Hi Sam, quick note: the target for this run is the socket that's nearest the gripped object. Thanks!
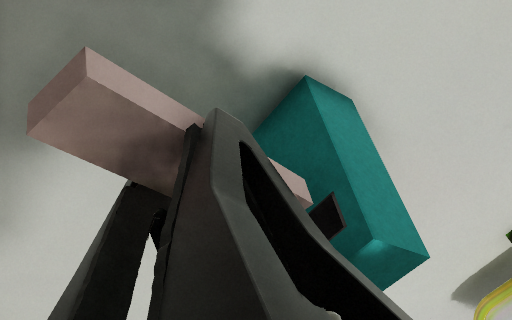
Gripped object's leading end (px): (283,208)
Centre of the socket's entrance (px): (312,231)
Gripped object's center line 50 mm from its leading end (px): (154,142)
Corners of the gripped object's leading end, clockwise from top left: (255,213), (304,179), (313,204), (261,237)
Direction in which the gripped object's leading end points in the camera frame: [0.63, 0.37, 0.69]
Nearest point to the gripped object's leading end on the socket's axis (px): (277,221)
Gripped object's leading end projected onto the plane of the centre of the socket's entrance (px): (317,220)
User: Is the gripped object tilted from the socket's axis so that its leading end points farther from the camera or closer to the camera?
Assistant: Farther
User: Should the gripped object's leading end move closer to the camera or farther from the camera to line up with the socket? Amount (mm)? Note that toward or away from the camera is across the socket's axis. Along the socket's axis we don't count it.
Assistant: Farther, 0.8 mm
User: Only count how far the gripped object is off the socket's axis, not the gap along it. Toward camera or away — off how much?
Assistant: 0.8 mm toward the camera.
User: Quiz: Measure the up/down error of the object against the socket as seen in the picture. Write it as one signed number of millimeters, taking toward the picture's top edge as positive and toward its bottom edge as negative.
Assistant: +4.0 mm
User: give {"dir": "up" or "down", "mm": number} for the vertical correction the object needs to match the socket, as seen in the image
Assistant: {"dir": "down", "mm": 4.0}
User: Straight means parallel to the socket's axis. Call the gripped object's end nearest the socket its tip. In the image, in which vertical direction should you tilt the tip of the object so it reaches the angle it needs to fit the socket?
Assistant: Up
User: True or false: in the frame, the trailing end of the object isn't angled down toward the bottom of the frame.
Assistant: True
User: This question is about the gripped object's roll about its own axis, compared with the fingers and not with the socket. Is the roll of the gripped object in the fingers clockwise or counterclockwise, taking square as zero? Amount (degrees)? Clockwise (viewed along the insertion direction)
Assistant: Counterclockwise, 1°
